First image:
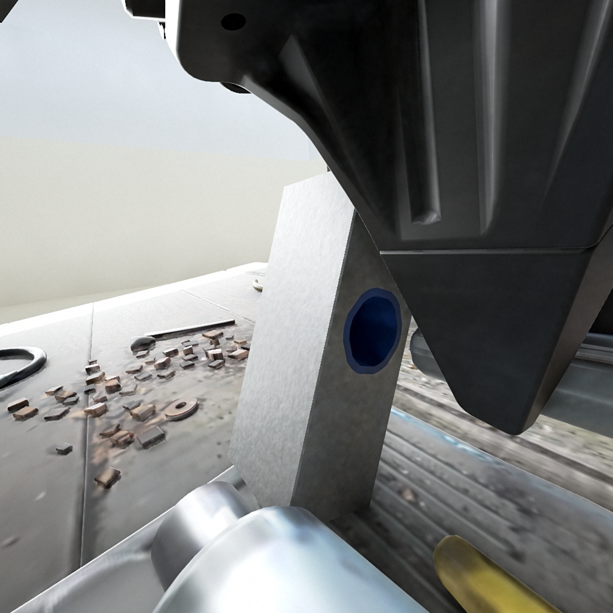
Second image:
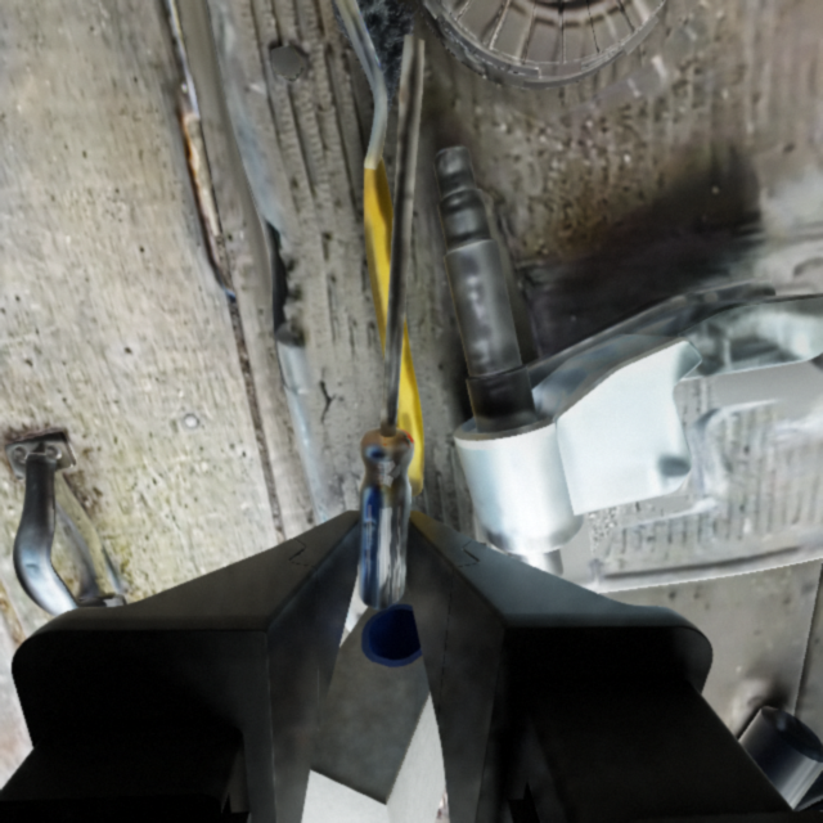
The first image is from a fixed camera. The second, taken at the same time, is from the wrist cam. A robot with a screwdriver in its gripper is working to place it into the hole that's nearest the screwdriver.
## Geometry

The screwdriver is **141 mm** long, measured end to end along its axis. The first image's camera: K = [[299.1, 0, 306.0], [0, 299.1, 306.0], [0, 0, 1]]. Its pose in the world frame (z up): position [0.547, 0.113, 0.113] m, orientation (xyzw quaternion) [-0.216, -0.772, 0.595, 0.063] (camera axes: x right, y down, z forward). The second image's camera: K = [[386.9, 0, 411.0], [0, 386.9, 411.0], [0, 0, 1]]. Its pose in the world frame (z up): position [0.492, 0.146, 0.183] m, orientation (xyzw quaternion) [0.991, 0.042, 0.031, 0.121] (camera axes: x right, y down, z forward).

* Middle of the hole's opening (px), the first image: [374, 332]
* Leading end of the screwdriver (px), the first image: [424, 343]
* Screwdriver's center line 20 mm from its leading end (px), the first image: [503, 363]
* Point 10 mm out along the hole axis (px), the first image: [405, 340]
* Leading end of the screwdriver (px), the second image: [380, 597]
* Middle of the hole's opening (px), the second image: [398, 632]
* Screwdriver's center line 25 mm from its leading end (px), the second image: [383, 532]
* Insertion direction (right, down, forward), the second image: [0.11, 0.96, 0.25]
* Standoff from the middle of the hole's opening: 12.5 mm
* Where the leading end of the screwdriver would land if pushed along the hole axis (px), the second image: [385, 629]
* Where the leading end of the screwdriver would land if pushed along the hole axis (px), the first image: [385, 332]

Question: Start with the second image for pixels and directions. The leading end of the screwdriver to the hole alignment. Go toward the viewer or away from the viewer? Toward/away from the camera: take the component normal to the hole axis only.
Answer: Toward

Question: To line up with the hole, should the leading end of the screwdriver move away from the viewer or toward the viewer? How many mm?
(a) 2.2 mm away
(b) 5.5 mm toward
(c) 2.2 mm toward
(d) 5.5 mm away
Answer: c

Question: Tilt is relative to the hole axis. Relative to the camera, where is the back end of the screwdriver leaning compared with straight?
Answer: Toward the camera

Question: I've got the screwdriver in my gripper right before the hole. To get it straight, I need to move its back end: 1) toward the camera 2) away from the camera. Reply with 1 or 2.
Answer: 2

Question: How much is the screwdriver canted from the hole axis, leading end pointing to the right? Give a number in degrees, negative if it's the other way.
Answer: -9

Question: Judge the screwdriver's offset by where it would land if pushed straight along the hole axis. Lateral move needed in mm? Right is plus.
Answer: 4.0 mm
